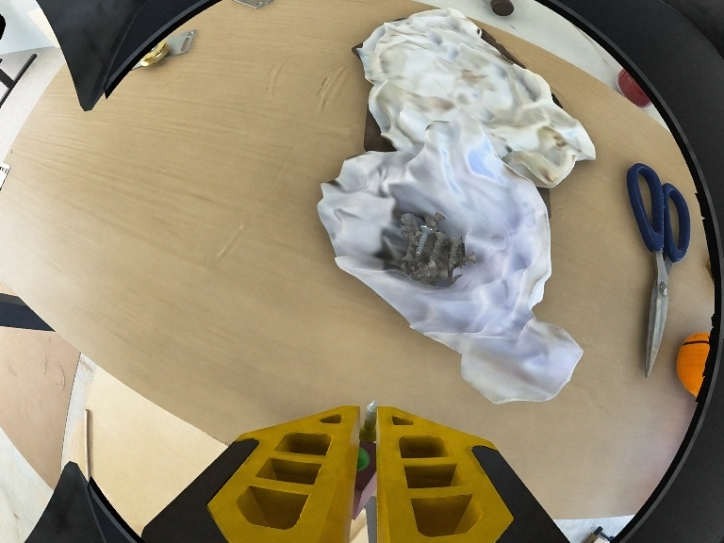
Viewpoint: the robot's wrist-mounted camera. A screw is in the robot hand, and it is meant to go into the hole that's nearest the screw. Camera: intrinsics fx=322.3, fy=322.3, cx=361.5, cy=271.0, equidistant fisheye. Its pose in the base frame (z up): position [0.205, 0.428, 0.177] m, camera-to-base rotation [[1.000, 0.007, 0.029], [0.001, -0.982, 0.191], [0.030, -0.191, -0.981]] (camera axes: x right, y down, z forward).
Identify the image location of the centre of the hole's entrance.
(351, 457)
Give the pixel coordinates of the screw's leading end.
(367, 436)
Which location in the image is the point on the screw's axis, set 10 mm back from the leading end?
(371, 413)
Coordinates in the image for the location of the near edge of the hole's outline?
(349, 469)
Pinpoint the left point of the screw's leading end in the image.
(356, 434)
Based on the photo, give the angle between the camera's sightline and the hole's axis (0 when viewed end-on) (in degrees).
39
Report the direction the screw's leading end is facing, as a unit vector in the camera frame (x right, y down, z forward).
[-0.11, 0.94, 0.32]
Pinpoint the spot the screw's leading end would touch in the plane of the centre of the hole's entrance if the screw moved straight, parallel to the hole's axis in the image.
(361, 466)
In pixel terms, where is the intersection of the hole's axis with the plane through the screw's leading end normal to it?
(357, 427)
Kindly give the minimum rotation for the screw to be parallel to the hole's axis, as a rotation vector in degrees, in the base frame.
[-1, 1, -1]
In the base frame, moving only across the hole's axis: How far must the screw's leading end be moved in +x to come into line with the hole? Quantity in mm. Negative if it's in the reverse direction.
-3.3
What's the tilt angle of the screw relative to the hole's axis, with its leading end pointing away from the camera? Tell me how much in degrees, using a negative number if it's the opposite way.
1
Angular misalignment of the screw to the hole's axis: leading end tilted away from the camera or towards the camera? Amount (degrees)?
1° away
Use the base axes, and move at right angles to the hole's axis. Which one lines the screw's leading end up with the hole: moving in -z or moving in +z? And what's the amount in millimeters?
3.0 mm -z
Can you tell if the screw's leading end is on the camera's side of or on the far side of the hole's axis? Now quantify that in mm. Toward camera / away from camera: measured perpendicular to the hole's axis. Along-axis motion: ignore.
3.0 mm to the camera's side
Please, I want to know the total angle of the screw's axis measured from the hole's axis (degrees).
1
